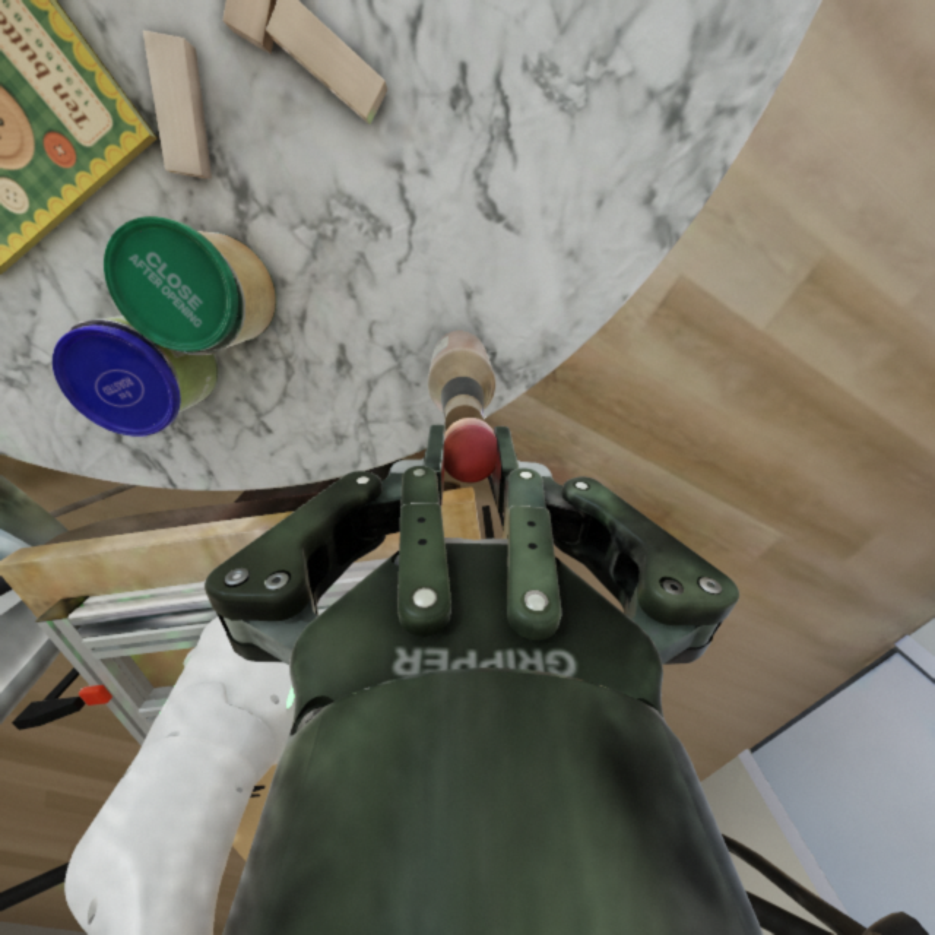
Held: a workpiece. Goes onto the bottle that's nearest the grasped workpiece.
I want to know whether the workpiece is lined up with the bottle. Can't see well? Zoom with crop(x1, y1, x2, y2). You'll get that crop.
crop(380, 350, 530, 500)
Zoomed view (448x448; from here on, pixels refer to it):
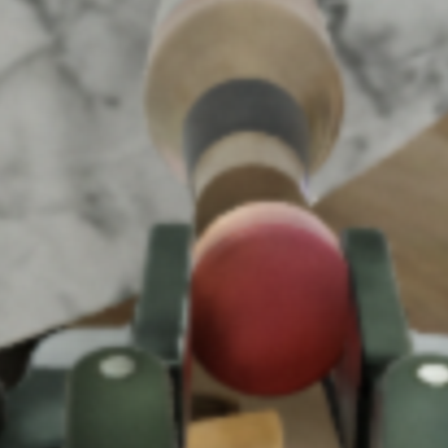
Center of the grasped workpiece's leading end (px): [266, 282]
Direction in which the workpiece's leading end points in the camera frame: [-0.04, -0.30, 0.95]
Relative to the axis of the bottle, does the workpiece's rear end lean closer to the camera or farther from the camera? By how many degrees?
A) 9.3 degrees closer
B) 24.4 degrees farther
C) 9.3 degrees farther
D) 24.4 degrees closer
A
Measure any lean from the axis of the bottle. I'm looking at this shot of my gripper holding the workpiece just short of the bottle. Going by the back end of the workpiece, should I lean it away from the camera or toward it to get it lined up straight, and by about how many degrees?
Away from the camera, 9.3°
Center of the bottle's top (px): [251, 220]
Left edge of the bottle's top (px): [192, 225]
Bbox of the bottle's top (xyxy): [194, 163, 310, 274]
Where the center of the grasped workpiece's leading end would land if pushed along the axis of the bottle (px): [260, 206]
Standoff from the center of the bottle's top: 34.4 mm
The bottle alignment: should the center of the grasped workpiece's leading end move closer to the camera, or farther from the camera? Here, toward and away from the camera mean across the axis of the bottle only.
Farther
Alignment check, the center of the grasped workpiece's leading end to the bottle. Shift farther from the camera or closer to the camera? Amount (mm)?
2.5 mm farther
